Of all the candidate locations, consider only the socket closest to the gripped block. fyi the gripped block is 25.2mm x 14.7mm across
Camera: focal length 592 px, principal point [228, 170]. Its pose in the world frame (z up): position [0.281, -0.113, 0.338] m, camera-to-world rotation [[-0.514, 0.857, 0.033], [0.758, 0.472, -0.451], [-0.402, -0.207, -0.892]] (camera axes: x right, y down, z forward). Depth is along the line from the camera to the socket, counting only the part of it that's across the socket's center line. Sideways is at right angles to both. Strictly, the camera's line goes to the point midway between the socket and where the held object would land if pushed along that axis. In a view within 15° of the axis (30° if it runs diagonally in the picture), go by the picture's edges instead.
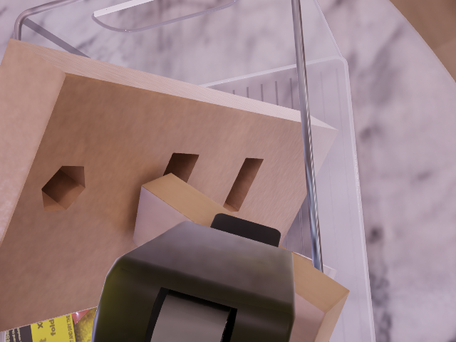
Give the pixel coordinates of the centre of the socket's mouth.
[171, 186]
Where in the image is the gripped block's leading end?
[151, 207]
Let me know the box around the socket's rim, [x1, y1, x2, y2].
[143, 152, 199, 220]
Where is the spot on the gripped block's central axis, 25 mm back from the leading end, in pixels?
[202, 243]
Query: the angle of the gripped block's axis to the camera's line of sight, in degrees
58
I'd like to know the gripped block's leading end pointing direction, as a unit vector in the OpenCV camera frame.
[-0.75, -0.47, 0.46]
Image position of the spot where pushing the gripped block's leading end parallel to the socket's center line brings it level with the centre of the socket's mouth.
[146, 203]
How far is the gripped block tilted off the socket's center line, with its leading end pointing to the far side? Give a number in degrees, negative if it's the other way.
1
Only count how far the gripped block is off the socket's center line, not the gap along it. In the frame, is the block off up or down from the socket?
down
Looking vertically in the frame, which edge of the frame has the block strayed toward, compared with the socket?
The bottom edge
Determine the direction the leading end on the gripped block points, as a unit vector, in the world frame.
[0.00, -1.00, -0.02]
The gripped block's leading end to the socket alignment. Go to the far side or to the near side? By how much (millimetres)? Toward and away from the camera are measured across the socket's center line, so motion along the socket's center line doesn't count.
7.9 mm to the far side
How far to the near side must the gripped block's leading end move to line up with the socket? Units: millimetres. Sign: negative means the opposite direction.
-7.9
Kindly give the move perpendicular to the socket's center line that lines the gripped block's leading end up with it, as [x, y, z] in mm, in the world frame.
[-9.2, 0.0, -9.4]
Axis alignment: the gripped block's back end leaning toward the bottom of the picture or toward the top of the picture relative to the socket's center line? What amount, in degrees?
0°
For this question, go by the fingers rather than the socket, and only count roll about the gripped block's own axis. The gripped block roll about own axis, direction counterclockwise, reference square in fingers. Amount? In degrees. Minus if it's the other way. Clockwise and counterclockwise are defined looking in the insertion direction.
1
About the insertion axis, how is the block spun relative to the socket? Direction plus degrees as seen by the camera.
CCW 20°
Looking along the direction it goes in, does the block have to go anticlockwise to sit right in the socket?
No
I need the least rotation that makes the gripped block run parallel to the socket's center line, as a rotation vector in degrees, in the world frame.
[-1, 0, 0]
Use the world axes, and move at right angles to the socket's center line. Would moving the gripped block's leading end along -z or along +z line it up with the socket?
-z
